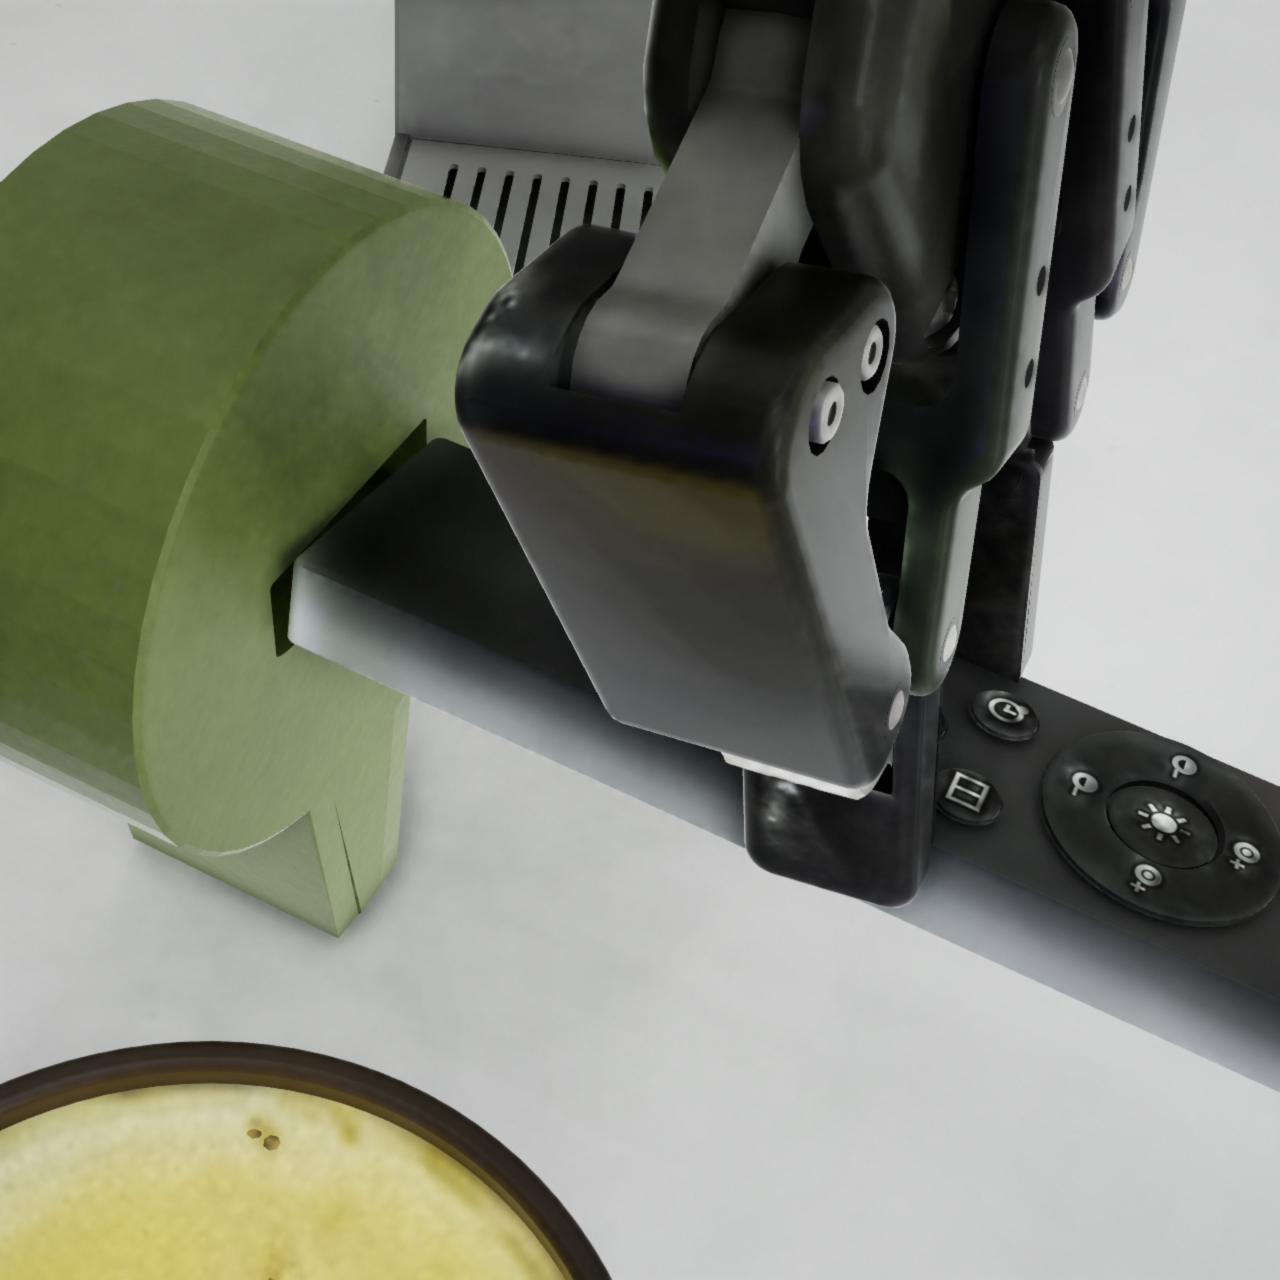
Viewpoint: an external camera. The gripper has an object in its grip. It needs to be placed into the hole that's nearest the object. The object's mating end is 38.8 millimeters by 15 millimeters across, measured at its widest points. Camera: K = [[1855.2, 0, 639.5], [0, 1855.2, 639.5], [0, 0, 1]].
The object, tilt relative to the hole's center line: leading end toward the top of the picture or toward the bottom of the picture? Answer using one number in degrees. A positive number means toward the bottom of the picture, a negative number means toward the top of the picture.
-1
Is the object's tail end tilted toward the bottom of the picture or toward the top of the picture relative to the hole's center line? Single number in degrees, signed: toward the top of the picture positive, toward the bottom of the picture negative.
-1
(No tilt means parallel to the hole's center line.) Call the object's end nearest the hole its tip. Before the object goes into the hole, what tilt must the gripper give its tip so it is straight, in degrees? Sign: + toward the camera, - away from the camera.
-2°
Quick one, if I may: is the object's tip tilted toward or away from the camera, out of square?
Toward
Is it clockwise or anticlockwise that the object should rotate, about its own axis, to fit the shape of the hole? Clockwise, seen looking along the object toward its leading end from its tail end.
Anticlockwise
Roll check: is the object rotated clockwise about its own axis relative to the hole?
Yes
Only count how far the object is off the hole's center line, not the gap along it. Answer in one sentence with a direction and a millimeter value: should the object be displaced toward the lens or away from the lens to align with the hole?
It should be displaced 1.7 mm away from the lens.
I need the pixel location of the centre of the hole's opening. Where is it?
[353, 538]
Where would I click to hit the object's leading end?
[362, 536]
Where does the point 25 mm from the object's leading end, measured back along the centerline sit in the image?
[520, 606]
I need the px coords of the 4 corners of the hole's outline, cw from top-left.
[426, 416], [427, 496], [277, 666], [269, 586]
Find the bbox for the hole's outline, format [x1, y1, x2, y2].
[269, 416, 427, 666]
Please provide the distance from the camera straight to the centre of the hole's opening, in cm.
26.3 cm
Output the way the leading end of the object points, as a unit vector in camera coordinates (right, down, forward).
[-0.90, -0.39, 0.21]
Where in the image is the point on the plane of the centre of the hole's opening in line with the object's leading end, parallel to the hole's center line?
[351, 532]
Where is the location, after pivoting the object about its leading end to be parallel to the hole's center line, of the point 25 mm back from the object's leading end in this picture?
[520, 603]
